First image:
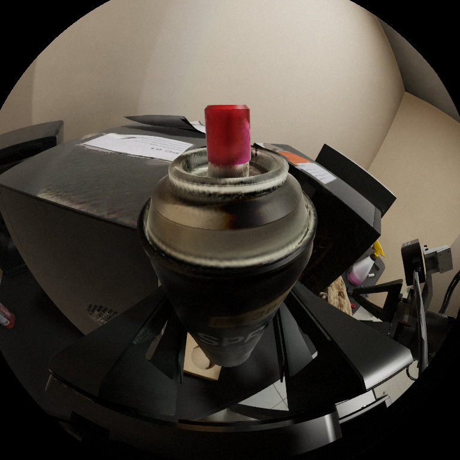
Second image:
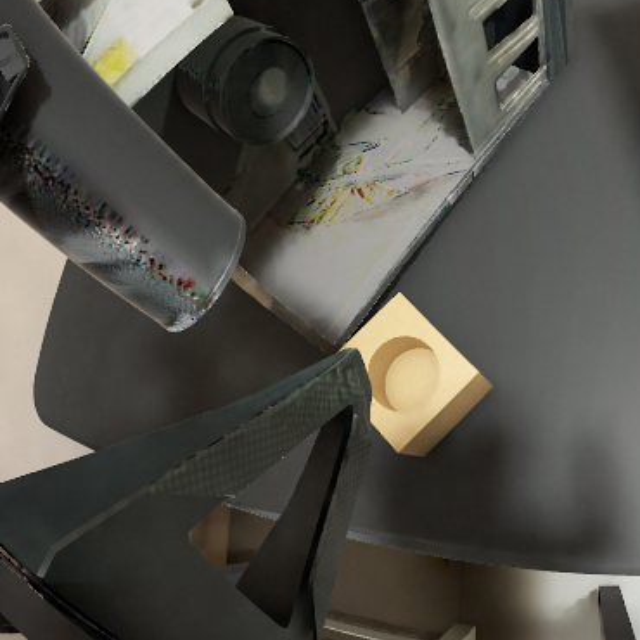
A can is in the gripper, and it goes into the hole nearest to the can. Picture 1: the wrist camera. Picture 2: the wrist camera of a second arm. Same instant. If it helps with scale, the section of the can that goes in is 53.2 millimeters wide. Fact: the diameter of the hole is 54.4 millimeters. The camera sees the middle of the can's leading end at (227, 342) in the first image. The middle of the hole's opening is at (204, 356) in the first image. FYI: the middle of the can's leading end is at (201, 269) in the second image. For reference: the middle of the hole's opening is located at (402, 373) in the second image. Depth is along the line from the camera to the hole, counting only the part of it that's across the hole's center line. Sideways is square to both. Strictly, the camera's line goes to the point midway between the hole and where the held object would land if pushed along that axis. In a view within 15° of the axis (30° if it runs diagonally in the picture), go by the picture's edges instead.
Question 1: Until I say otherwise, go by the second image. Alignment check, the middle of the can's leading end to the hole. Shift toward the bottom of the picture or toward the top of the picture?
up
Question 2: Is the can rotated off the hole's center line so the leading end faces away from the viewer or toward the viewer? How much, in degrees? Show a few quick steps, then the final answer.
If it were straight, the can would be seen about 48° from end-on
It's seen about 65° from end-on
Its tail end leans 65 - 48 = 17° away from the viewer, so its leading end points toward the viewer
So: toward, 17°
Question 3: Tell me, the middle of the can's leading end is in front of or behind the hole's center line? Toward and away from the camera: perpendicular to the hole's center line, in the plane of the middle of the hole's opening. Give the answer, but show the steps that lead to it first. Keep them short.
The second image: leading end at (201, 269), hole at (402, 373)
The first image: leading end at (227, 342), hole at (204, 356)
Let g be the gap along the axis, d the offset away from the second image's camera, and s the offset downward in the second image
s ≈ 11.2 mm
In the second image it looks 86.1 mm out along the axis: 0.39 g + 0.92 d - 0.04 s = 86.1
In the first image it looks 28.0 mm out along the axis: 0.23 g - 0.79 d - 0.57 s = 28.0
Solving: g = 192.4 mm, d = 12.5 mm
So: behind
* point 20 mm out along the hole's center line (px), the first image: (206, 355)
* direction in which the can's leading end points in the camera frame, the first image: [-0.01, 0.75, 0.66]
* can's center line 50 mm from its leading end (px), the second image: (102, 190)
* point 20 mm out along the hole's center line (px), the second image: (392, 367)
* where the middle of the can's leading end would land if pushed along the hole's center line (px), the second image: (380, 379)
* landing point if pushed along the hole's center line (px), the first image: (198, 361)
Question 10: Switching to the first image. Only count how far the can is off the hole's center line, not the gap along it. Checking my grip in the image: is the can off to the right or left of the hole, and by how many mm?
Left, 11.3 mm
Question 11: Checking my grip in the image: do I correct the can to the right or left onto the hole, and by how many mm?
Right, 11.3 mm
